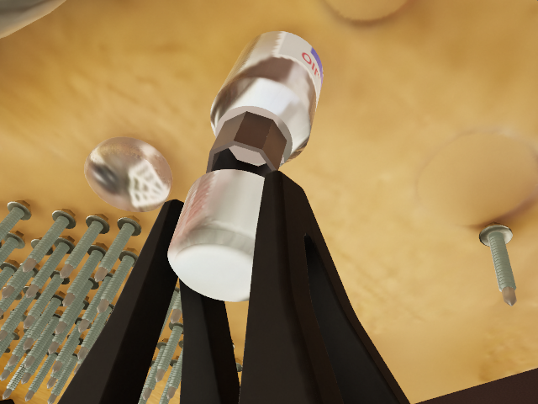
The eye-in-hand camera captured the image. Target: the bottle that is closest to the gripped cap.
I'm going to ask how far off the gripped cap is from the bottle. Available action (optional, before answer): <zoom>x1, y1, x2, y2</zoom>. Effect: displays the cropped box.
<zoom>100, 80, 360, 340</zoom>
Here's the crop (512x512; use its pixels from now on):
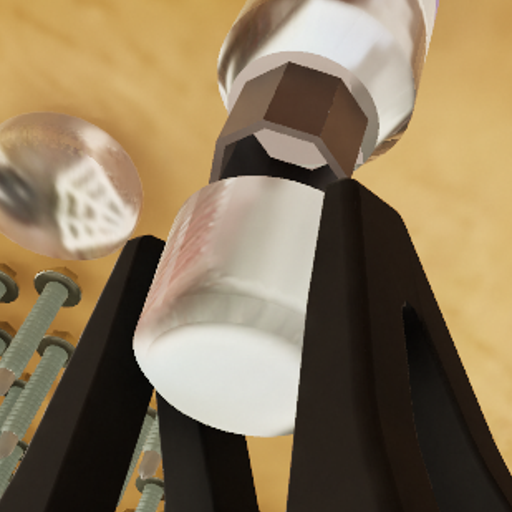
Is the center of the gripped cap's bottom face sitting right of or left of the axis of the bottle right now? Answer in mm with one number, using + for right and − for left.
+3
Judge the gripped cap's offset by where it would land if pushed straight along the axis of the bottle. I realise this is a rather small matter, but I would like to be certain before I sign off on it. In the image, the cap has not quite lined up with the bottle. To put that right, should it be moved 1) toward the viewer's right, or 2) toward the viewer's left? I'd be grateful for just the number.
2
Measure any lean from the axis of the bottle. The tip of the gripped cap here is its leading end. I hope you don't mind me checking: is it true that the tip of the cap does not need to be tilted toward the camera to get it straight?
Yes
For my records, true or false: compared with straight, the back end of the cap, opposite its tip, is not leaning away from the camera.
False
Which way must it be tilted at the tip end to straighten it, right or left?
right
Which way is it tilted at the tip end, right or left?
left
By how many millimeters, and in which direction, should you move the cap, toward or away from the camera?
6 mm away from the camera
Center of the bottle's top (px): (278, 182)
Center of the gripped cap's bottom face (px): (276, 252)
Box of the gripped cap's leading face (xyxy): [173, 173, 380, 319]
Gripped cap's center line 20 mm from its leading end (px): (240, 379)
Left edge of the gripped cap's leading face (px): (174, 219)
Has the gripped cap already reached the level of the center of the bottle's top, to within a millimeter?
No
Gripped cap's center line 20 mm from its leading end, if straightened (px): (234, 368)
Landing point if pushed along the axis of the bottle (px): (309, 161)
